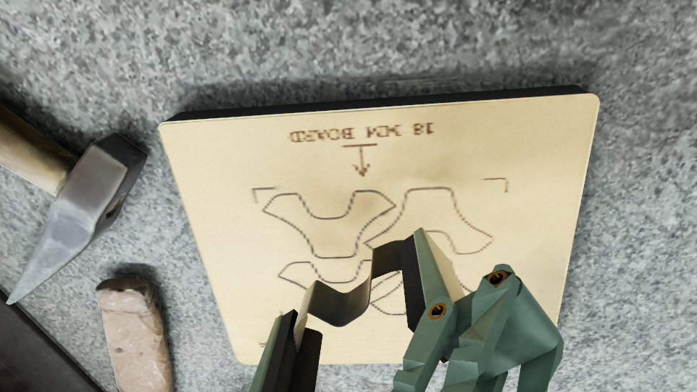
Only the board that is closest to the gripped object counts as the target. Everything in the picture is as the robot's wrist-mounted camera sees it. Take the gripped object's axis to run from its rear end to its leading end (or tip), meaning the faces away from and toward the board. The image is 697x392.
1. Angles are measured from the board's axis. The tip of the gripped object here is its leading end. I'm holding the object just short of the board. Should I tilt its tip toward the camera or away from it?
Toward the camera.

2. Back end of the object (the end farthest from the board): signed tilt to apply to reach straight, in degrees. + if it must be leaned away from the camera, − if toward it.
3.3°

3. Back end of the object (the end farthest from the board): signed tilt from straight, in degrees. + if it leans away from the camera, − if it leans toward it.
-3.3°

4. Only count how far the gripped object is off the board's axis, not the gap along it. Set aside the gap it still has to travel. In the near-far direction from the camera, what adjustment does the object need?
Move it farther from the camera.

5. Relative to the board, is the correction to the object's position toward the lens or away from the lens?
Away from the lens

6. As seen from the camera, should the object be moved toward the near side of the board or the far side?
far

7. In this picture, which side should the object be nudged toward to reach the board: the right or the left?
It should be nudged toward the right.

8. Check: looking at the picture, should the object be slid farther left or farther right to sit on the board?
Farther right

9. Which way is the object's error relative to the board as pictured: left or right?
Left
